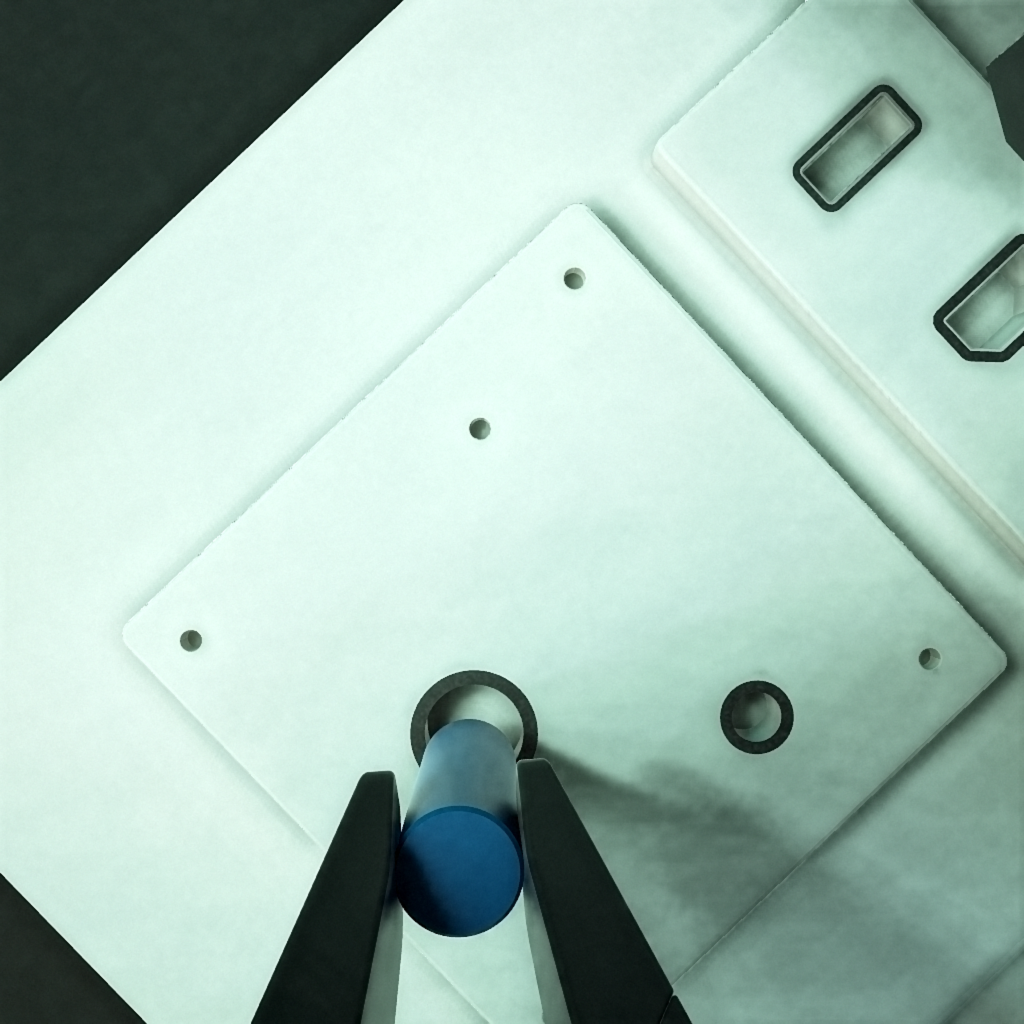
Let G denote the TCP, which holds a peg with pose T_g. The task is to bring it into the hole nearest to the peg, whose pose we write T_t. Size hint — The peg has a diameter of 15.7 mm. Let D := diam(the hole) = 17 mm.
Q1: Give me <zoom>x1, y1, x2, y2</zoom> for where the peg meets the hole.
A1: <zoom>300, 640, 630, 970</zoom>
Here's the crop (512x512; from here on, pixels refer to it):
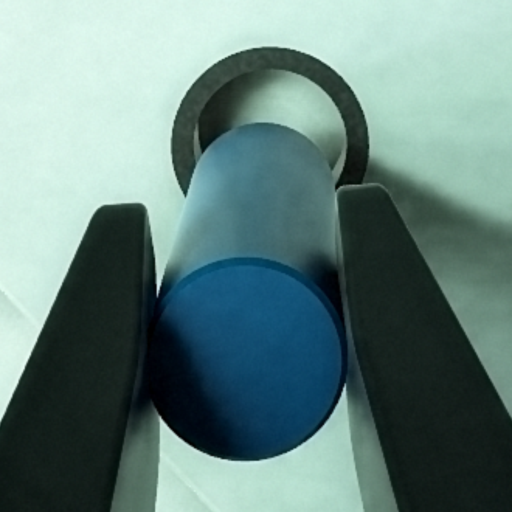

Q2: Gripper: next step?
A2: Move the peg 0.7 mm right and 4.1 mm up in the image. Then push it straight in.

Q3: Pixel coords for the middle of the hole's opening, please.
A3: x=270, y=145

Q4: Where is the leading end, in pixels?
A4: x=262, y=194

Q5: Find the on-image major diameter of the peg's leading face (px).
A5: 146

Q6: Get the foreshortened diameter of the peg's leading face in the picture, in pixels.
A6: 144

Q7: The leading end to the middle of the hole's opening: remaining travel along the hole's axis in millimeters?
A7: Hard to tell from nearly end-on: about 0 to 13 mm. A look from the side would settle it.

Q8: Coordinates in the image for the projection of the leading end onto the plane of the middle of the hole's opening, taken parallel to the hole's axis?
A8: x=264, y=182
